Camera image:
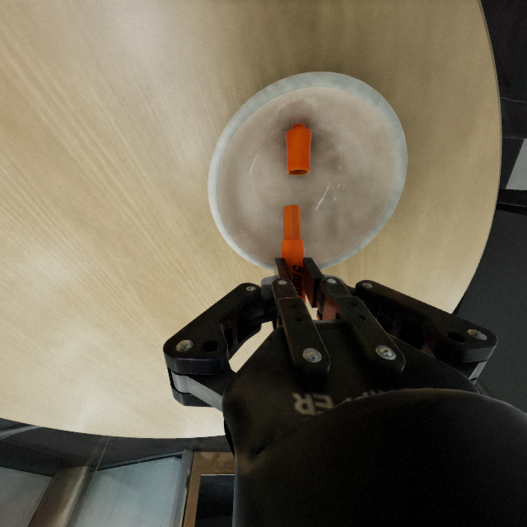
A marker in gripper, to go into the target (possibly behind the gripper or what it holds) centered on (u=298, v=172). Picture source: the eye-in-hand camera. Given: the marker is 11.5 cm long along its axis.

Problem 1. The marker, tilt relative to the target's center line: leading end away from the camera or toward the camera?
Away

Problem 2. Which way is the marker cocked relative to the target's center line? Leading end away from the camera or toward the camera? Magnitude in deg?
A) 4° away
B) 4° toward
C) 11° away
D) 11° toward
C

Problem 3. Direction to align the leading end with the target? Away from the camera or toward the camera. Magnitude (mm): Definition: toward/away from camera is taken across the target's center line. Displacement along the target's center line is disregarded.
Hard to tell from this view: probably between 7 mm toward and 5 mm away. I'd look again from closer, or from another side.

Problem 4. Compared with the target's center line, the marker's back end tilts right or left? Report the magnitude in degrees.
1° right

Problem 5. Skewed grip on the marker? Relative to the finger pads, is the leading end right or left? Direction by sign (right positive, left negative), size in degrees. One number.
0
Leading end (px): (291,207)
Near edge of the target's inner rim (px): (298,169)
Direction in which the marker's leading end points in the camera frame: [-0.01, -1.00, 0.07]

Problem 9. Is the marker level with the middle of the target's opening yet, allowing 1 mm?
No
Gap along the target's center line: 26 mm
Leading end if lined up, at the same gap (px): (298,207)
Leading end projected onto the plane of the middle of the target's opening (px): (291,173)
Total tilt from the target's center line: 11°
